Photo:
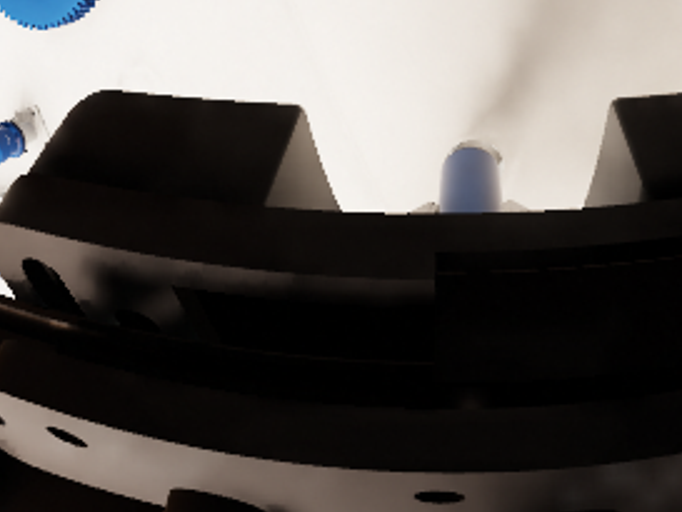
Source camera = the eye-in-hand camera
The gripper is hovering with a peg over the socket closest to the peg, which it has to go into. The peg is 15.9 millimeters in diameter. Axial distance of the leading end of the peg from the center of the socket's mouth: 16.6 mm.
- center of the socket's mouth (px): [474, 166]
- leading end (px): [470, 171]
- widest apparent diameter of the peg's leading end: 59 px
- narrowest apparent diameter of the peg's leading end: 51 px
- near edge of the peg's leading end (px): [474, 146]
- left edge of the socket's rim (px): [444, 162]
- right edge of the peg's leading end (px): [499, 175]
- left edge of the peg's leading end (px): [440, 168]
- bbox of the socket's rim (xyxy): [444, 140, 503, 192]
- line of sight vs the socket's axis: 22°
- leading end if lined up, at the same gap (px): [470, 189]
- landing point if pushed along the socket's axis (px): [473, 150]
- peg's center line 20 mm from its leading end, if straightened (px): [465, 202]
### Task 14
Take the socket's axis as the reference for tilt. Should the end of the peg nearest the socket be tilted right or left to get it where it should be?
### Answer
right
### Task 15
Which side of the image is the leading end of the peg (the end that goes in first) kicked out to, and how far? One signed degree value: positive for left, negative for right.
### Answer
4°
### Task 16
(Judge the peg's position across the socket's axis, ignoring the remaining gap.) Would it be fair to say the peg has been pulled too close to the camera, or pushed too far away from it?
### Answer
pulled
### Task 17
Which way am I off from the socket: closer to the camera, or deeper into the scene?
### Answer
Closer to the camera.
